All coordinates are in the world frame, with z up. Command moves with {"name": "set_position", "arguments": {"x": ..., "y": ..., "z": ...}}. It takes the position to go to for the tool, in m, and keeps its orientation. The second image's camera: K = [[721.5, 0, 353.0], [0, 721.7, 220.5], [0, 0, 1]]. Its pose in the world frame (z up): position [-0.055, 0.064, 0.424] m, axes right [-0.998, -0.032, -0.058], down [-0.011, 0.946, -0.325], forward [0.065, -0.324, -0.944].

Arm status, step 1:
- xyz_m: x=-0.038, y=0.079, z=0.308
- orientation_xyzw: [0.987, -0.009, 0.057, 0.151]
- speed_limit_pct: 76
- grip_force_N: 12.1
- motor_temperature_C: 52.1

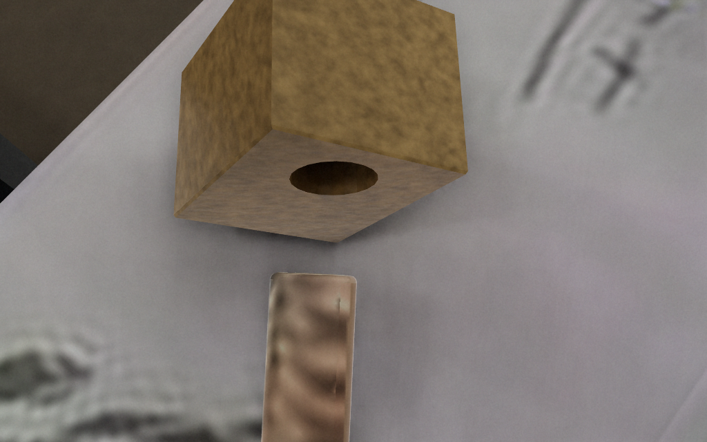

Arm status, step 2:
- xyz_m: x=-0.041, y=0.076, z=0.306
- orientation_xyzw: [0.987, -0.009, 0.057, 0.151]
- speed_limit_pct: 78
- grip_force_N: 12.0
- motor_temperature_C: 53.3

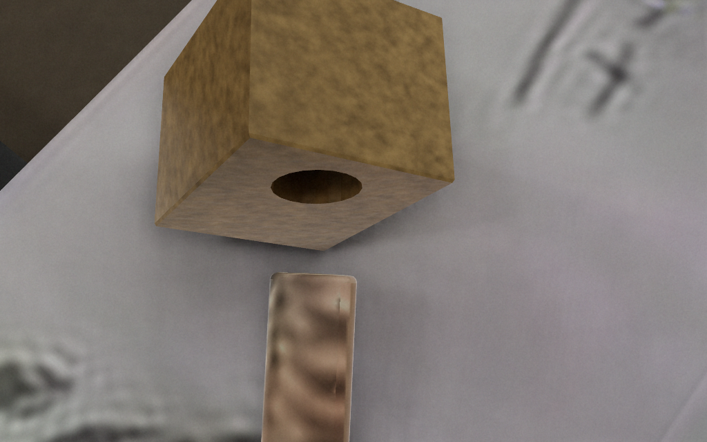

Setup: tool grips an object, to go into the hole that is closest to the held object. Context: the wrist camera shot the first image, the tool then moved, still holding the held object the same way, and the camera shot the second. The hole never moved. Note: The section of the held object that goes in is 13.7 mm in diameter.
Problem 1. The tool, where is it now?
x=-0.041, y=0.076, z=0.306
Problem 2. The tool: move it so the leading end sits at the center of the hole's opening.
{"name": "set_position", "arguments": {"x": -0.041, "y": 0.061, "z": 0.306}}
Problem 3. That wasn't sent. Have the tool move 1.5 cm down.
{"name": "set_position", "arguments": {"x": -0.041, "y": 0.076, "z": 0.291}}
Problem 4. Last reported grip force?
12.0 N
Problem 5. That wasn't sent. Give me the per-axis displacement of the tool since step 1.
x=-0.003, y=-0.003, z=-0.002
